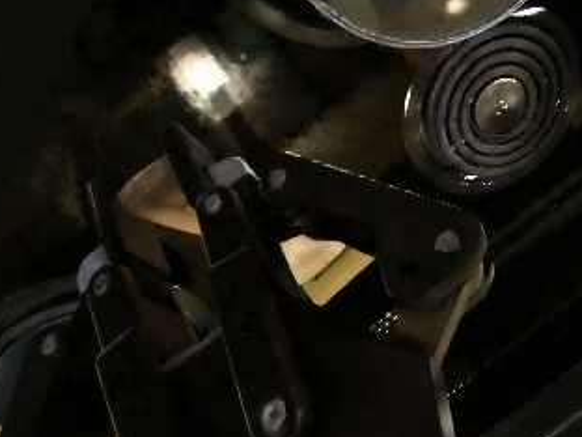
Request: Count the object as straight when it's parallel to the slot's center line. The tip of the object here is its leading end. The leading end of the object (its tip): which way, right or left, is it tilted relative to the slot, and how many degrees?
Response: Left, 7°
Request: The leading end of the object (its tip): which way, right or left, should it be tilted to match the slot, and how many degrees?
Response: Right, 7°
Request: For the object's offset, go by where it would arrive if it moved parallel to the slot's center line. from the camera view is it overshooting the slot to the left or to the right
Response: to the left
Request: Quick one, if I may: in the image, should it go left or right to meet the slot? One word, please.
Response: right
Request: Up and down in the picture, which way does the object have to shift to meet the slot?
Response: Up
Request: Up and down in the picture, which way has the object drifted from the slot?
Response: Down
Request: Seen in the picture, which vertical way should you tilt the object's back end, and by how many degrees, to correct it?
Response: Up, 9°
